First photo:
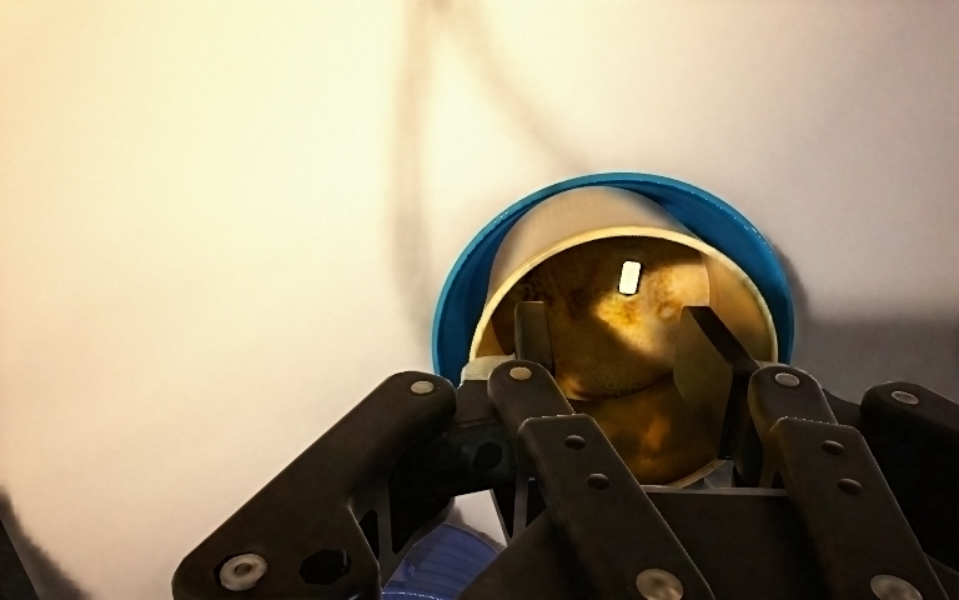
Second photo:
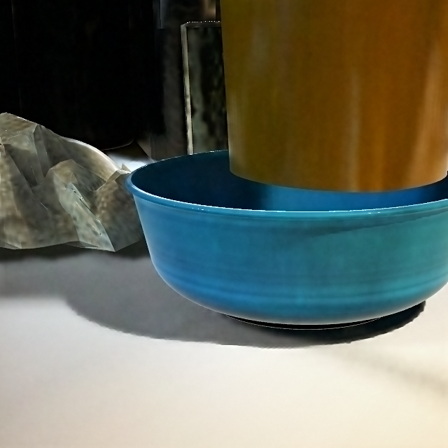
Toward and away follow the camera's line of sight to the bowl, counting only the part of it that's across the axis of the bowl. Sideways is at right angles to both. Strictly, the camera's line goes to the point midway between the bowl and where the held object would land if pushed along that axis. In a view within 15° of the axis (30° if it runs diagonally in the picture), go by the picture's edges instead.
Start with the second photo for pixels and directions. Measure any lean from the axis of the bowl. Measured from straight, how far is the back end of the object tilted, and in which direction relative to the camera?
1.5°, away from the camera

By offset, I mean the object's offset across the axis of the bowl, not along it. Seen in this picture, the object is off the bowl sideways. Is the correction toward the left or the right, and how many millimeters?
Toward the left, 11 mm

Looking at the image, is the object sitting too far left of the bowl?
No

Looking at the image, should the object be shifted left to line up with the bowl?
Yes

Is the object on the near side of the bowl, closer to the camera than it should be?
Yes

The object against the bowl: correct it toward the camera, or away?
away
